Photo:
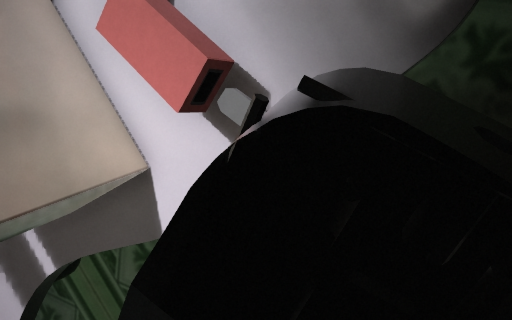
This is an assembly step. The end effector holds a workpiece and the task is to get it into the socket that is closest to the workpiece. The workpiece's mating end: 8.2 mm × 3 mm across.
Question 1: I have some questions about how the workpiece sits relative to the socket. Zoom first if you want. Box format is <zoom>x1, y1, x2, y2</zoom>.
<zoom>160, 30, 260, 130</zoom>
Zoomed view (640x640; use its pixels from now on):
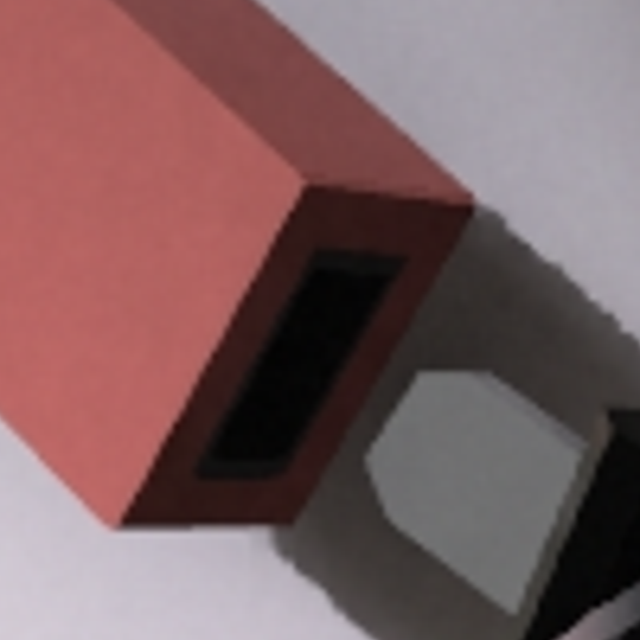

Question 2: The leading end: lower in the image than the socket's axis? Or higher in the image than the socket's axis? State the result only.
higher

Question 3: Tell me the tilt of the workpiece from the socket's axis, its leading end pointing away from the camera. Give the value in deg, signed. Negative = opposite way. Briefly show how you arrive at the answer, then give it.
If it were straight, the workpiece would be seen about 60° from end-on
It's seen about 64° from end-on
Its tail end leans 64 - 60 = 4° away from the camera, so its leading end points towards the camera
=> -4

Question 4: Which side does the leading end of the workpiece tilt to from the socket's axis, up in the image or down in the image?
down

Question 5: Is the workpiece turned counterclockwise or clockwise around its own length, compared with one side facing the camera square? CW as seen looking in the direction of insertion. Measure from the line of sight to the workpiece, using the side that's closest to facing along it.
counterclockwise
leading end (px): (399, 416)
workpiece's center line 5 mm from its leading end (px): (477, 475)
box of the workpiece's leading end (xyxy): [354, 355, 444, 475]
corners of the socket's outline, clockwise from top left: (313, 268), (390, 275), (284, 460), (206, 459)
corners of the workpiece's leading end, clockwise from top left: (419, 355), (444, 356), (379, 475), (354, 475)
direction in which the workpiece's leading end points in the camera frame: [-0.75, -0.59, 0.31]
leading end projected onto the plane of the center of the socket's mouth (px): (320, 340)
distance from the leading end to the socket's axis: 1.6 mm
